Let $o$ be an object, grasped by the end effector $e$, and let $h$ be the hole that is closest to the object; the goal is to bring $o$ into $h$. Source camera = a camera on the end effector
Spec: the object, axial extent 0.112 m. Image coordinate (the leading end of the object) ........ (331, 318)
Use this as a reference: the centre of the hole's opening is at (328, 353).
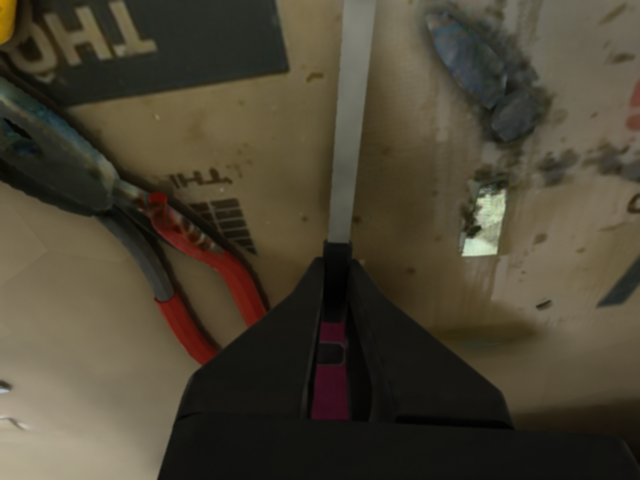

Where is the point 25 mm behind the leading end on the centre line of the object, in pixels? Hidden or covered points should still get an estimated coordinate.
(335, 270)
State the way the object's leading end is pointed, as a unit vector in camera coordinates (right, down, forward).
[-0.04, 0.76, 0.65]
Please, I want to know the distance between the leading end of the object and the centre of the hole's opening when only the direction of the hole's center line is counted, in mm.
19.0
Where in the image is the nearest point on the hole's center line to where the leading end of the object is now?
(330, 323)
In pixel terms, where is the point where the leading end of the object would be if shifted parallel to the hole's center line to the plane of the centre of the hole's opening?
(329, 348)
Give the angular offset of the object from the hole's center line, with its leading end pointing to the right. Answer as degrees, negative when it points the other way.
-1
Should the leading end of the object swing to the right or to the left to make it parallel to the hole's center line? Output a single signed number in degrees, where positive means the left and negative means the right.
-1
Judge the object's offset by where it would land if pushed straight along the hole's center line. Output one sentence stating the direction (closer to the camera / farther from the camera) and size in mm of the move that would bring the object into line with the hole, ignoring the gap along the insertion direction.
Move it 2.1 mm closer to the camera.
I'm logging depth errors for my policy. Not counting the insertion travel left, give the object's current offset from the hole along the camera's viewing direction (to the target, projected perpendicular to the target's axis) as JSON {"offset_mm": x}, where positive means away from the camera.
{"offset_mm": 2.1}
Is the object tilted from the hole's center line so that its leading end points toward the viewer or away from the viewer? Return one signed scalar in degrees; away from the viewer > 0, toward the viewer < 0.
0
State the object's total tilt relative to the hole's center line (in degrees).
1
